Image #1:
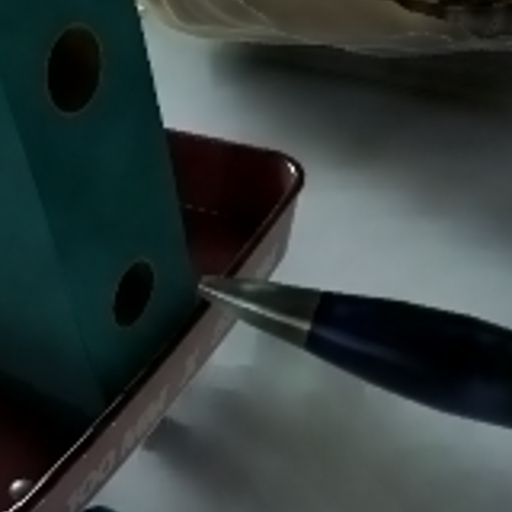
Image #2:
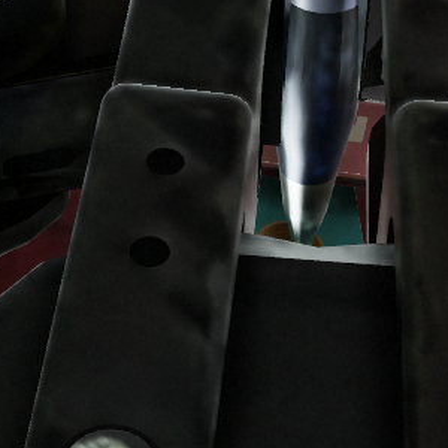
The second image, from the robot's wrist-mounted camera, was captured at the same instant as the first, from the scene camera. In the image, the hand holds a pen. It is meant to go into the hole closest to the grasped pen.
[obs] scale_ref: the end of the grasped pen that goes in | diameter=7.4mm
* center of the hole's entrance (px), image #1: (133, 294)
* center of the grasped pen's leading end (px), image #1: (200, 285)
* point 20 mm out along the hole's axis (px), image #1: (266, 340)
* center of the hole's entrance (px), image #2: (289, 252)
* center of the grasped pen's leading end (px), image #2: (302, 242)
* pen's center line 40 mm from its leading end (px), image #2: (321, 14)
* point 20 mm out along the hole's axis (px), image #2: (318, 168)
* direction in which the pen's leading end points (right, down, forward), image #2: [-0.01, 0.75, 0.66]
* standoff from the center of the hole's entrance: 1.07 cm
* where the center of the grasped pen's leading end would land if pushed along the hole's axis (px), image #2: (287, 285)
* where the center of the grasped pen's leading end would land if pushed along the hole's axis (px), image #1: (130, 262)

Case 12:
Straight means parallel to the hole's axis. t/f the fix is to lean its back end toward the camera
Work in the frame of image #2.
true

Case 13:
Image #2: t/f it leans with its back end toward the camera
false

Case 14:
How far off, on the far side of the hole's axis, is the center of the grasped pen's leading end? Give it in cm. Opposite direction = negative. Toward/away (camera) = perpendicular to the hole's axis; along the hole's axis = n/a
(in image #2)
-0.52

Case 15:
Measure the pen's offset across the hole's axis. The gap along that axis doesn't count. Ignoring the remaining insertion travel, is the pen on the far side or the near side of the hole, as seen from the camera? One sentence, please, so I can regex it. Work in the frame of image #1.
It is on the near side.

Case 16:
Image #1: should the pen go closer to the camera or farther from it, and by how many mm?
farther from the camera, 3.7 mm

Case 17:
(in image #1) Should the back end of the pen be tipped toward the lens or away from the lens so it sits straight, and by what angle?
Toward the lens, 11°

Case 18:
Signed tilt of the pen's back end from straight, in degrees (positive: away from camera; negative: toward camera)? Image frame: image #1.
+11°
